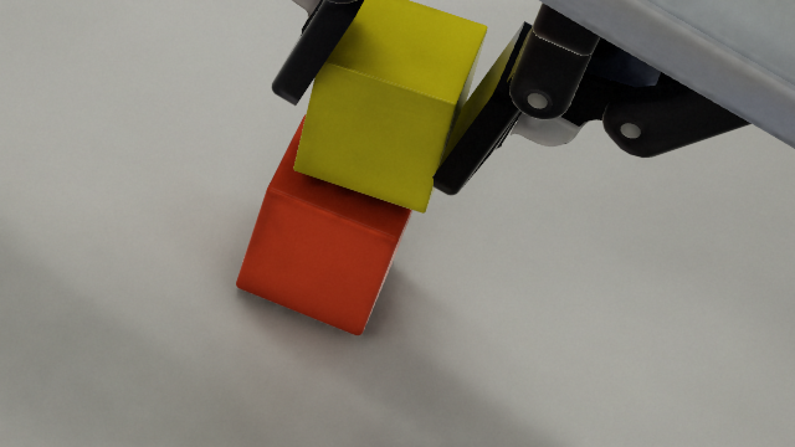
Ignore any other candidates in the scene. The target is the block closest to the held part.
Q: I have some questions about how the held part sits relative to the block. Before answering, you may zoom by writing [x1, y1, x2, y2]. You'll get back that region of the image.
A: [200, 0, 570, 370]
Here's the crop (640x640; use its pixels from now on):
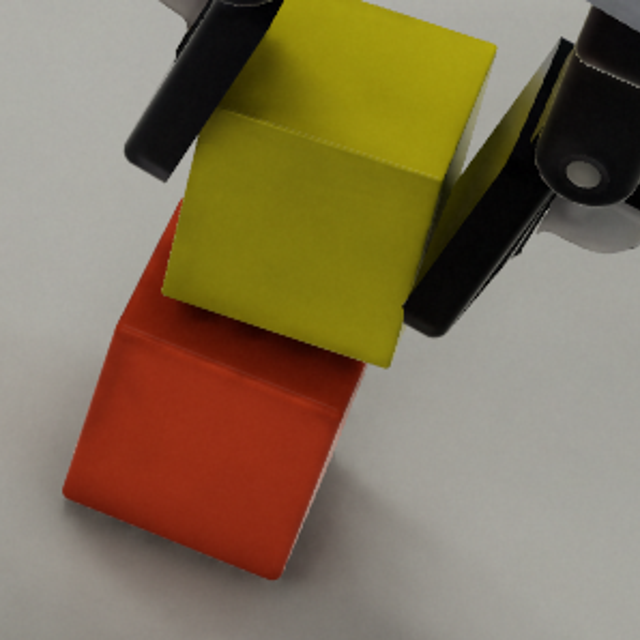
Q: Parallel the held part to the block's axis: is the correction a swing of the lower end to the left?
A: yes
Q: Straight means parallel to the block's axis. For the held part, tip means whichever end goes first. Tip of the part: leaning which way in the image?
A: Right
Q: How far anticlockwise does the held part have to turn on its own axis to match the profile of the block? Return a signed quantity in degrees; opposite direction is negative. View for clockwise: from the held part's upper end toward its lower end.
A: 0
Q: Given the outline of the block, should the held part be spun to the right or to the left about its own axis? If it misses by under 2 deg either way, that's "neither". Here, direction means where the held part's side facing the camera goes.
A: neither
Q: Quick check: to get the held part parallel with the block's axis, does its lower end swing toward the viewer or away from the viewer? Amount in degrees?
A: away, 1 deg
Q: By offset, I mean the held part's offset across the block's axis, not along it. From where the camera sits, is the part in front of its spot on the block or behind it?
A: behind
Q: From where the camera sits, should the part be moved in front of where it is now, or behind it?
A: in front
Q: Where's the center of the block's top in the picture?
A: (261, 299)
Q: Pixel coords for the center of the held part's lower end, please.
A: (305, 262)
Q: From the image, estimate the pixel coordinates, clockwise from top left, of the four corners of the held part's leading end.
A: (226, 158), (444, 230), (388, 372), (159, 296)
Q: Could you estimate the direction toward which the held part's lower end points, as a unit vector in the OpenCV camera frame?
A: [-0.21, 0.74, 0.64]
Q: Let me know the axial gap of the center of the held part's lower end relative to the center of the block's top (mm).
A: 3.6 mm
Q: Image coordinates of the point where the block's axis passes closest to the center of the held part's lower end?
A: (268, 277)
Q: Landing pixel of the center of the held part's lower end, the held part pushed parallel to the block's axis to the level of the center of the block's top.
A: (297, 284)
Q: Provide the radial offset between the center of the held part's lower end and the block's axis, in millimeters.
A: 6.3 mm
